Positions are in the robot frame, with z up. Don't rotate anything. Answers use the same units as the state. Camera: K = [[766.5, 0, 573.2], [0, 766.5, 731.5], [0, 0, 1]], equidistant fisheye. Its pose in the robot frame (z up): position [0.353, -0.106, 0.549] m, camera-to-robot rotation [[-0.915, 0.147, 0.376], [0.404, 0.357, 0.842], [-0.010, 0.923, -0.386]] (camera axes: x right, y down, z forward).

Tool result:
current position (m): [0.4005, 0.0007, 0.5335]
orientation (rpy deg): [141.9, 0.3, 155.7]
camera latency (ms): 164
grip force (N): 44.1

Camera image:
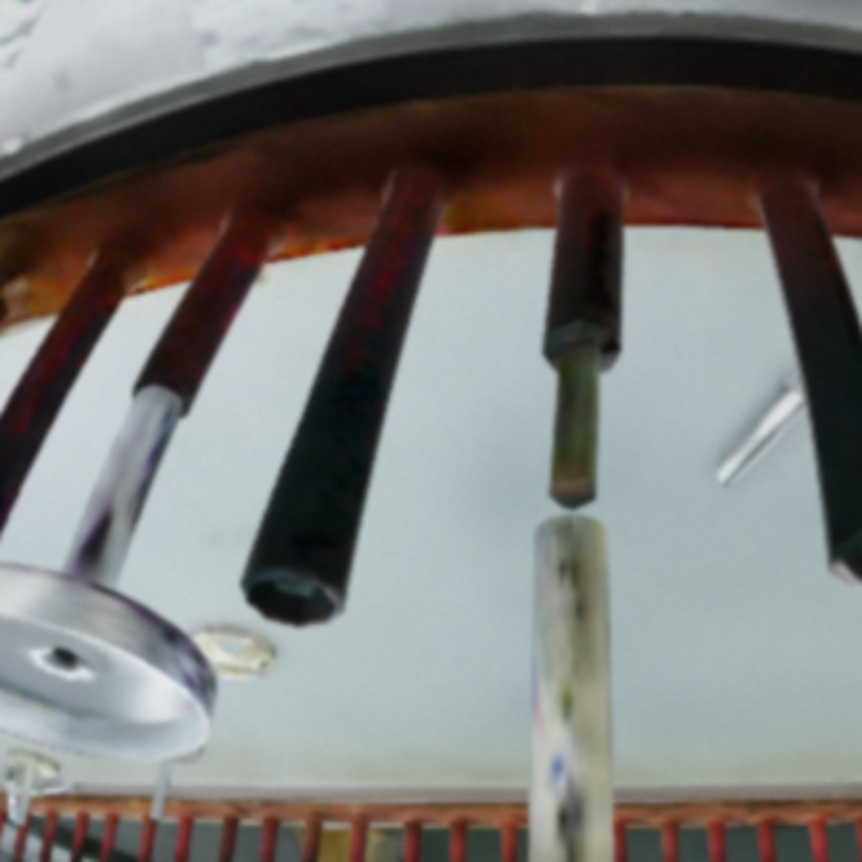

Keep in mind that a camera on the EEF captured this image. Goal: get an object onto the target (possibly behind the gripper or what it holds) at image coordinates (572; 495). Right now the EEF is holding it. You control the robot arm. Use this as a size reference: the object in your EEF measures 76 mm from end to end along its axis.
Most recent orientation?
[141.9, 0.3, 155.7]
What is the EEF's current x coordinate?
0.4005
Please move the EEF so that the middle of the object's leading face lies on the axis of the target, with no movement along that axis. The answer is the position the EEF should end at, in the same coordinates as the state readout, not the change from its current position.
[0.3992, -0.0017, 0.5335]
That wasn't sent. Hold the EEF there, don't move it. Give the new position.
[0.4005, 0.0007, 0.5335]
